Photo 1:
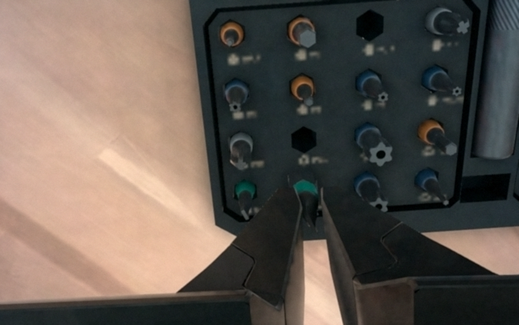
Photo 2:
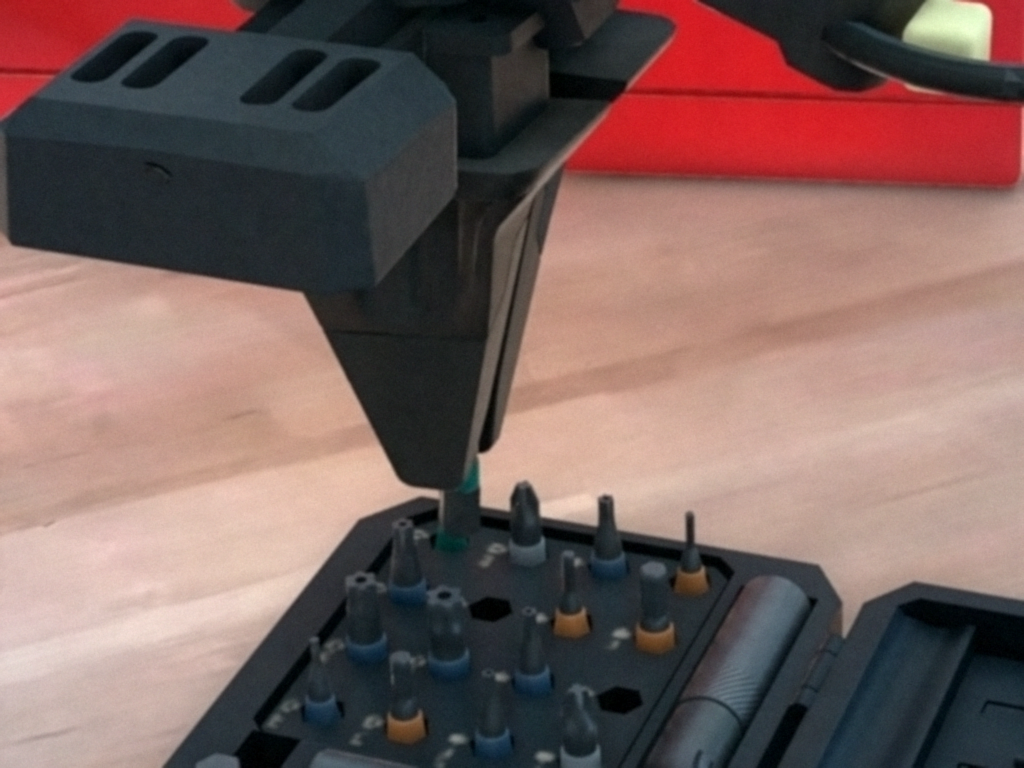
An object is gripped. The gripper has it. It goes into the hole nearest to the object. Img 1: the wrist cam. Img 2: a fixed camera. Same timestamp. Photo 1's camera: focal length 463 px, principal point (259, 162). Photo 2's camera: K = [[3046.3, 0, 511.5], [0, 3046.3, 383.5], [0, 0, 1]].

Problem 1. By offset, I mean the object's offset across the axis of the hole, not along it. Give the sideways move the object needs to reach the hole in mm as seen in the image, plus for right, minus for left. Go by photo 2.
+4.3 mm

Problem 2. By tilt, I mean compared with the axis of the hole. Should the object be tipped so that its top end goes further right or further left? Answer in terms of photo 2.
left

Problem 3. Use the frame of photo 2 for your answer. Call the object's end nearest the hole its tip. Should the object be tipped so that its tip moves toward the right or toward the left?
Its tip should move toward the right.

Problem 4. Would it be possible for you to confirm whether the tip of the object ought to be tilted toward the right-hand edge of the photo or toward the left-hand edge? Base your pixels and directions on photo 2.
It ought to be tilted toward the right-hand edge.

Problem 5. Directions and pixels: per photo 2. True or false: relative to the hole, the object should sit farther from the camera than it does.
False

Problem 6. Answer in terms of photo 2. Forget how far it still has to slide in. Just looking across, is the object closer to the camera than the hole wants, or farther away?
farther away
